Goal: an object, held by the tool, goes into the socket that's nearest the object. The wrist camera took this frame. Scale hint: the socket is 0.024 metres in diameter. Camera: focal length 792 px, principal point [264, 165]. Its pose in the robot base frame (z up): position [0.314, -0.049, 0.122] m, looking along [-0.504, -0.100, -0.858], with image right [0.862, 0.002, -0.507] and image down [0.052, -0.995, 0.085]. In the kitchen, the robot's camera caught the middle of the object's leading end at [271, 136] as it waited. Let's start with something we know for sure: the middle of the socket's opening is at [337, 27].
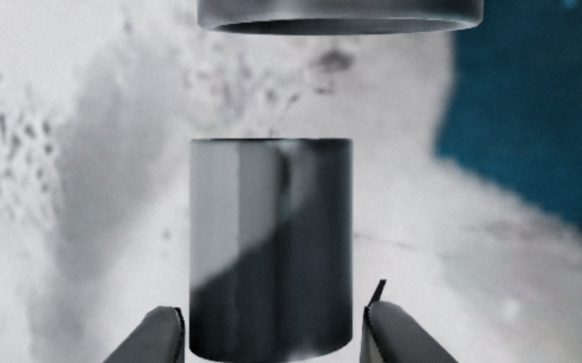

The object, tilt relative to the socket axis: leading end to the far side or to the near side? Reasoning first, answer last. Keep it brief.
If it were straight, the object would be seen about 94° from end-on
It's seen about 88° from end-on
Its tail end leans 94 - 88 = 6° to the near side, so its leading end points to the far side
So: Far side
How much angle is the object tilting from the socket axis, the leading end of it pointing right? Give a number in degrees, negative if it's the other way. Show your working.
Leading end at [271, 136]
20 mm back along its center line: [270, 307]
If it were straight, that would be at [271, 303]
The difference has a component of 0.1 px left
At about 8.47 px/mm, that's 0.1 / 8.47 = 0.0 mm
Its tail end leans asin(0.0 / 20) = 0° that way
So: 0
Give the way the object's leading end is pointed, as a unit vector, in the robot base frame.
[-0.05, 1.00, -0.08]
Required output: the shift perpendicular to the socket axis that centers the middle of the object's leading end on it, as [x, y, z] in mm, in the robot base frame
[11.9, -0.1, 7.4]
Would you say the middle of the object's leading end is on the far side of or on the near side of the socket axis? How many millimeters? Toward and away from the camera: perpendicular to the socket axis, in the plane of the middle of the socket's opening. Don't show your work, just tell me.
12.1 mm to the far side
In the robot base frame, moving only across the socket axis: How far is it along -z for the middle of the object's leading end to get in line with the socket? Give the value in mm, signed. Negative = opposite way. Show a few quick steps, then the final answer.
Move right ≈ 7.1 mm, along [0.88, 0.01, -0.47]
Move to the far side ≈ -12.1 mm, along [-0.47, 0.01, -0.88]
z: 7.1 × -0.47 + -12.1 × -0.88 = 7.3 mm
So: -7.3
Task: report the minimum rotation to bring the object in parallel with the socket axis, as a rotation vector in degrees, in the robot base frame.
[5, 0, -3]
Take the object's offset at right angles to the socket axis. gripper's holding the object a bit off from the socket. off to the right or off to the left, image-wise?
to the left
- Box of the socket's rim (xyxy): [215, 18, 463, 34]
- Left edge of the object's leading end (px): [189, 136]
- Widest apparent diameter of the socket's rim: 248 px
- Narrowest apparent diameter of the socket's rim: 16 px
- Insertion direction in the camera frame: [0.00, -0.99, -0.11]
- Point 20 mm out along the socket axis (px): [336, 225]
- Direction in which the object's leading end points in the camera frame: [0.00, -1.00, -0.01]
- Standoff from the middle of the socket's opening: 11.7 mm
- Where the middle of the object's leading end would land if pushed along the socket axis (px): [270, 34]
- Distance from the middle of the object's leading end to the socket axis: 14.0 mm
